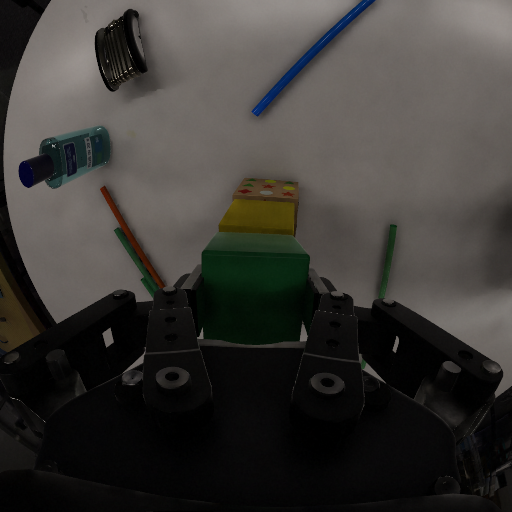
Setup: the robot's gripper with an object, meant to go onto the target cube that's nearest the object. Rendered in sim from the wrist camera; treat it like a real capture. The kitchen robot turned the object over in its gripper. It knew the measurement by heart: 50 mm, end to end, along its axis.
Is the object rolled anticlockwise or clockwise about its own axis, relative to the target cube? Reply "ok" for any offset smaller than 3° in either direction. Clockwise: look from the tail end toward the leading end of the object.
ok
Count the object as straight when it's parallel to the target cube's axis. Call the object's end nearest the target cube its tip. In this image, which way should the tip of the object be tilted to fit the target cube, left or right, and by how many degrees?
Right, 5 degrees
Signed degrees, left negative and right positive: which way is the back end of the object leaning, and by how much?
+5°
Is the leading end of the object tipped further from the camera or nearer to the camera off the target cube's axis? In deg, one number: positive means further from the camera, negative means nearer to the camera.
18
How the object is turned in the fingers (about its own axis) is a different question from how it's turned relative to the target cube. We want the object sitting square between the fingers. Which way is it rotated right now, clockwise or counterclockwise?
Right now it's rotated clockwise, by 2°.
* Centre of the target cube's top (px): (254, 259)
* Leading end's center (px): (252, 270)
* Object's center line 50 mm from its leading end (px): (254, 303)
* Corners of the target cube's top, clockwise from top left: (217, 223), (294, 229), (287, 291), (221, 284)
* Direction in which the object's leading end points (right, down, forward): [-0.02, -0.26, 0.97]
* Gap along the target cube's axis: 13.0 mm
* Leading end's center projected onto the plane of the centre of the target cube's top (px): (255, 259)
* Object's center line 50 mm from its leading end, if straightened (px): (238, 326)
